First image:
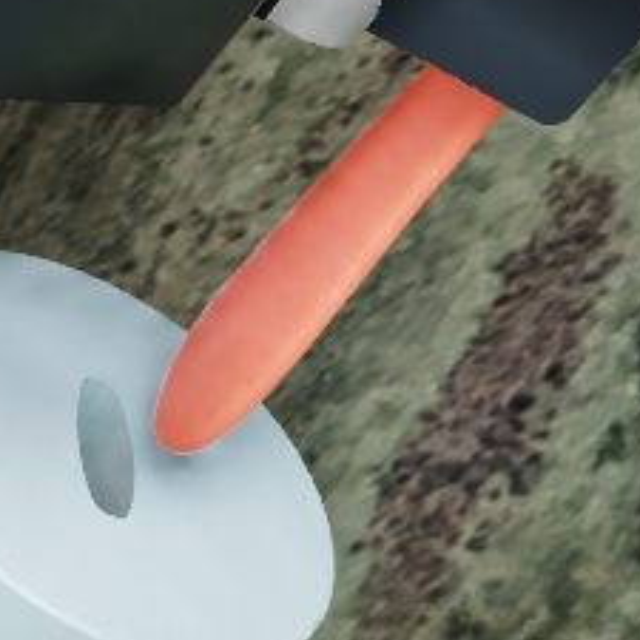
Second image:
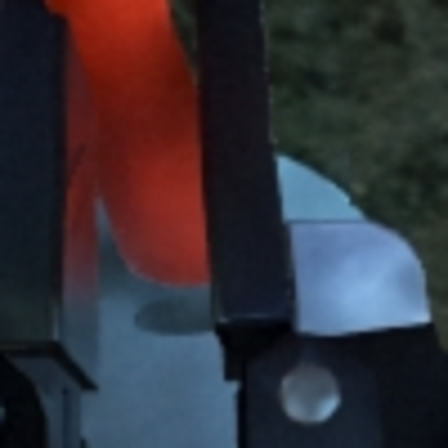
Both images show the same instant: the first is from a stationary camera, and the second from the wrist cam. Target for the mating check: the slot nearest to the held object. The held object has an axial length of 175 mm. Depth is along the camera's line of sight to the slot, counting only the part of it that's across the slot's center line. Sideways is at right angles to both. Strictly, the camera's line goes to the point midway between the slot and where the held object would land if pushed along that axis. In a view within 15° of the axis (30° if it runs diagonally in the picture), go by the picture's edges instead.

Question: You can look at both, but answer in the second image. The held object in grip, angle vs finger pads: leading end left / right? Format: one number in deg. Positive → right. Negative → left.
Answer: 2
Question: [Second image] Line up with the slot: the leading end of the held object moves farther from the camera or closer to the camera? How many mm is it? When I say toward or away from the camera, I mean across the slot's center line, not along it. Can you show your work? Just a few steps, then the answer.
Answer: The second image: leading end at (196, 280), slot at (204, 312)
The first image: leading end at (158, 433), slot at (105, 446)
Let g be the gap along the axis, d the offset away from the second image's camera, and s the offset to the right in the second image
s ≈ 0.7 mm
In the second image it looks 5.5 mm out along the axis: 0.27 g + 0.96 d - 0.01 s = 5.5
In the first image it looks 4.9 mm out along the axis: 0.83 g + 0.37 d - 0.41 s = 4.9
Solving: g = 4.2 mm, d = 4.5 mm
Answer: Closer, 4.5 mm
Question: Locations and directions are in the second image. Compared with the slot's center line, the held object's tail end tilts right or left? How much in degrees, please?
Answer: Right, 1°
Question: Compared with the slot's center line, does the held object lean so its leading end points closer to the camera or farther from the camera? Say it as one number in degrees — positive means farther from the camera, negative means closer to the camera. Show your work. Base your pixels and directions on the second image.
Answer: If it were straight, the held object would be seen about 17° from end-on
It's seen about 20° from end-on
Its tail end leans 20 - 17 = 3° farther from the camera, so its leading end points closer to the camera
Answer: -3
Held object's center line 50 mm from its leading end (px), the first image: (428, 131)
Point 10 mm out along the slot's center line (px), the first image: (151, 388)
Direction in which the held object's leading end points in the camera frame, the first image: [-0.52, 0.62, 0.59]
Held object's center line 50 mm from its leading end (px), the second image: (156, 154)
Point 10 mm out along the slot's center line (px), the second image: (198, 296)
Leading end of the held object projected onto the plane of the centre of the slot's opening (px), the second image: (199, 287)
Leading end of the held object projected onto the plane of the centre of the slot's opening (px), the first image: (139, 457)
